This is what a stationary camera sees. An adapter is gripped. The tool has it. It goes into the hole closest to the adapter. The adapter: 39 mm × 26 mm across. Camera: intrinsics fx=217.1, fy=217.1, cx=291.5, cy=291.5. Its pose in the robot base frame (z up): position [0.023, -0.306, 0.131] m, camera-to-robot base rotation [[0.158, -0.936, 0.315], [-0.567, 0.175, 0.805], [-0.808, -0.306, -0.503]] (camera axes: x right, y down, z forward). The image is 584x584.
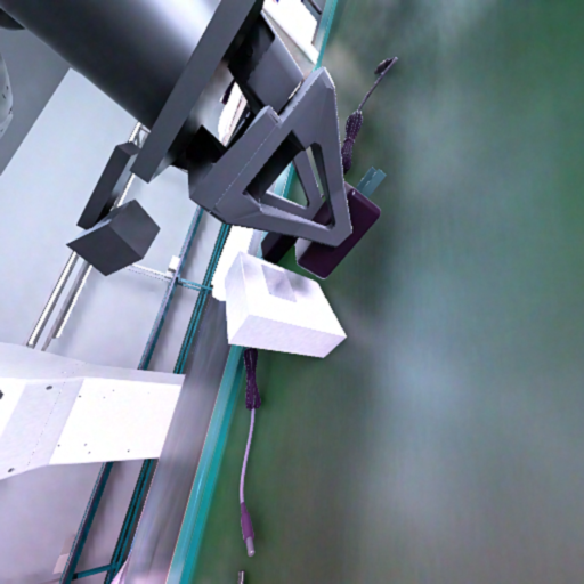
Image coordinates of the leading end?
[307, 262]
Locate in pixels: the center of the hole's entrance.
[278, 282]
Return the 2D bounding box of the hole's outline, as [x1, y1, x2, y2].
[260, 263, 297, 303]
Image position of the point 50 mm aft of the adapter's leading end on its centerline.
[350, 207]
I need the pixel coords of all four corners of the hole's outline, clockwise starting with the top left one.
[260, 263], [286, 273], [297, 303], [269, 294]
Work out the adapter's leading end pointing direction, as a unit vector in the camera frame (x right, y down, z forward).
[-0.55, 0.69, 0.47]
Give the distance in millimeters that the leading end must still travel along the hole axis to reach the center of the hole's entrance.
27.4 mm
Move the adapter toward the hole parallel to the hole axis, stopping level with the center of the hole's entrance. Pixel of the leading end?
[289, 287]
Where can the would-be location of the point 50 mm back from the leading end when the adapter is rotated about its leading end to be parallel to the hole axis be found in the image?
[350, 206]
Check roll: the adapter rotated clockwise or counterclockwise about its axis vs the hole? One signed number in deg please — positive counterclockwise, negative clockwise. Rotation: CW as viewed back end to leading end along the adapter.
-16
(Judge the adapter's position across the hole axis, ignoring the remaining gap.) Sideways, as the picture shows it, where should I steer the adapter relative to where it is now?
Further left
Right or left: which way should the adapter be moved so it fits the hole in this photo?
left
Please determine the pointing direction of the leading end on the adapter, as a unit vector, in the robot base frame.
[-0.59, 0.81, 0.00]
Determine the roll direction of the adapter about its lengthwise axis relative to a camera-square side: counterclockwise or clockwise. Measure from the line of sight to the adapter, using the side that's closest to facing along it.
counterclockwise
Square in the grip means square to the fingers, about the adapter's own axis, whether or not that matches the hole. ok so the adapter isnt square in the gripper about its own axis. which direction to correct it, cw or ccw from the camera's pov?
ccw
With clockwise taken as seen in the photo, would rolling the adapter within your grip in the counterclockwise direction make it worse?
No
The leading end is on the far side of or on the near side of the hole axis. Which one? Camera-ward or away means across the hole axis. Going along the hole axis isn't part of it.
far side
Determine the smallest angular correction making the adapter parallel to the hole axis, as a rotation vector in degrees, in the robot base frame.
[0, 0, 1]
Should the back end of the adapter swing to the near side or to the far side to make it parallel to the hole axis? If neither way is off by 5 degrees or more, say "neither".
neither
